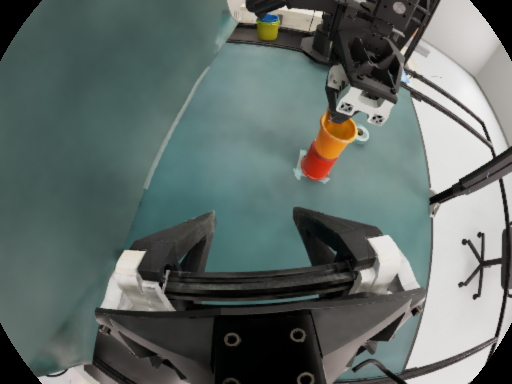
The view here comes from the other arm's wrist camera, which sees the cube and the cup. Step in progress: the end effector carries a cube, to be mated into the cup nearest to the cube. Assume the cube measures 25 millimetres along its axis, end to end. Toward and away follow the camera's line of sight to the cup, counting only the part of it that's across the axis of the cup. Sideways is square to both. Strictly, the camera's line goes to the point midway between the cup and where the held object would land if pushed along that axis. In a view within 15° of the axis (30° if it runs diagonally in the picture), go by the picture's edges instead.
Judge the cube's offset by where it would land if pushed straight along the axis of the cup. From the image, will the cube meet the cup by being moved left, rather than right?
No
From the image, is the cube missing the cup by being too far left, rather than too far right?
Yes
